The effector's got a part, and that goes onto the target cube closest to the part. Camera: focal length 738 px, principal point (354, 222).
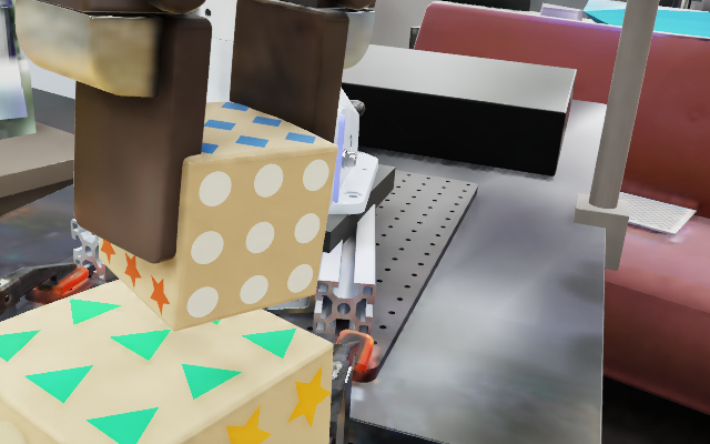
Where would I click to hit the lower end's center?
(206, 278)
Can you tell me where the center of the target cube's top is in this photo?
(142, 340)
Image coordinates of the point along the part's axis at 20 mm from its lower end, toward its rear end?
(214, 178)
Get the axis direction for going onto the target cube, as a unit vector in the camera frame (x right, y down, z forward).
[-0.07, 0.93, 0.36]
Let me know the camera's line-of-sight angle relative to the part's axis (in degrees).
62
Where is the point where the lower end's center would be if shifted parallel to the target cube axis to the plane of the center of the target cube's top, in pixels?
(207, 354)
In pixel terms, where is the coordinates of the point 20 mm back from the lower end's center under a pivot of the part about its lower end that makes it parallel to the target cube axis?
(206, 177)
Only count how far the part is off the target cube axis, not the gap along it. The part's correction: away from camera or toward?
Away from the camera.
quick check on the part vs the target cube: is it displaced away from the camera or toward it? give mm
toward the camera, 7.1 mm
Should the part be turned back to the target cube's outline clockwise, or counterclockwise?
counterclockwise
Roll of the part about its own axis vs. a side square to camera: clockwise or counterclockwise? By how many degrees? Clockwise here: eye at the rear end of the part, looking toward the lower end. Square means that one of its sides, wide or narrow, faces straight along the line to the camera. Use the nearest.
32° counterclockwise
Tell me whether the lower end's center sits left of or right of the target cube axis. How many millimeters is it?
12.4 mm right
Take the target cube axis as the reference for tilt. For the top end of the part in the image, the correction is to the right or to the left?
left
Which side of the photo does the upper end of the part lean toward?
The right.
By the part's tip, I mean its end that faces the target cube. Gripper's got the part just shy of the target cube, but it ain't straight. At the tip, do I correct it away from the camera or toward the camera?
Toward
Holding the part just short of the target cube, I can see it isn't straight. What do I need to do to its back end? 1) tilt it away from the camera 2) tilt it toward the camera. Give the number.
1
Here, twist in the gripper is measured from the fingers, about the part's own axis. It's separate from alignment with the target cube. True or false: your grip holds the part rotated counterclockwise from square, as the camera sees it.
False
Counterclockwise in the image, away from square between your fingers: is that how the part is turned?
No
